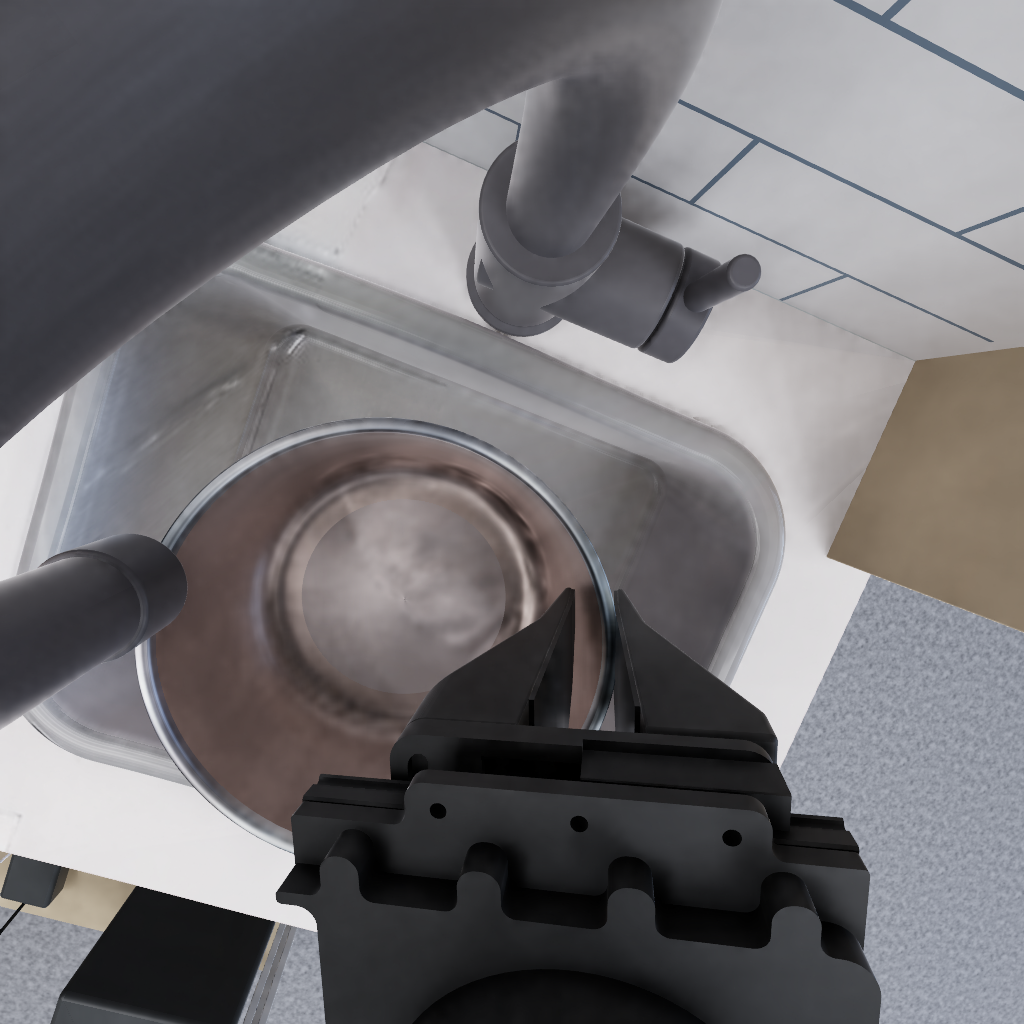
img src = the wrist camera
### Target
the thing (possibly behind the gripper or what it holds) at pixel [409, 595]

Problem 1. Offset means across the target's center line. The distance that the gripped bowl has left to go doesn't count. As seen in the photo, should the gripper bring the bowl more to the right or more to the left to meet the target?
It should bring it more to the right.
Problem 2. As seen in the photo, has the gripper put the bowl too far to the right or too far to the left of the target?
It has put it too far to the left.
